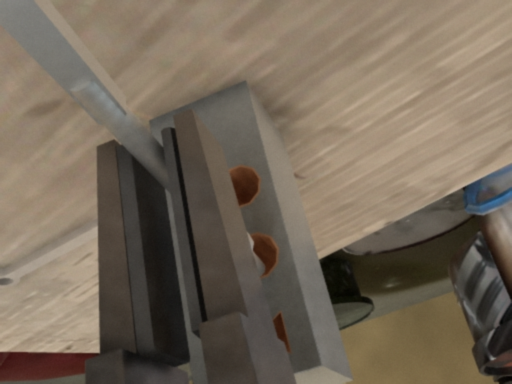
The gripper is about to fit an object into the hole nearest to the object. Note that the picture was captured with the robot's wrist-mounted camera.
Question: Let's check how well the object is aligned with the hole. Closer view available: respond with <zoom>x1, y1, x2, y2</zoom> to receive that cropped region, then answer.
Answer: <zoom>200, 220, 310, 330</zoom>
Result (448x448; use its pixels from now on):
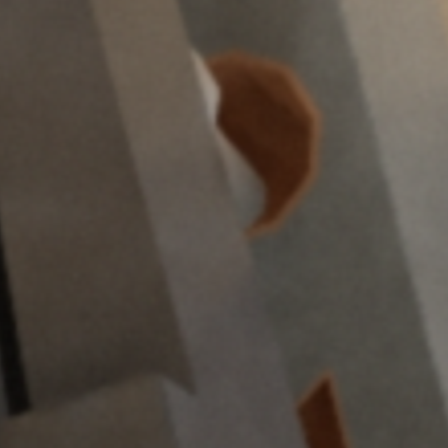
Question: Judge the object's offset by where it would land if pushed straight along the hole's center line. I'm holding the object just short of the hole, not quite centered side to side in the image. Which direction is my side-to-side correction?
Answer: Leftward.
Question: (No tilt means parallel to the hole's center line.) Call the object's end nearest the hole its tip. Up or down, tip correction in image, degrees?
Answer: Up 7°
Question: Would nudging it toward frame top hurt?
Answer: No
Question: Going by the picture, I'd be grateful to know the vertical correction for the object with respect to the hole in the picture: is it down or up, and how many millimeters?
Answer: Up, 4 mm
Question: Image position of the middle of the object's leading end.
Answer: [234, 200]
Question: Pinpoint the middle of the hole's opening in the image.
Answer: [226, 147]
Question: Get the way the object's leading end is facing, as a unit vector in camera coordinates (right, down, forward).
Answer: [0.34, 0.48, 0.81]
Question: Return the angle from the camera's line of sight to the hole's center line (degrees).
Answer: 25
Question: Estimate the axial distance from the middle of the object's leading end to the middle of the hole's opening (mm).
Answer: 1
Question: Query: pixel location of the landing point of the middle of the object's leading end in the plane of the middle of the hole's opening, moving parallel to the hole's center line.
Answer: [239, 204]
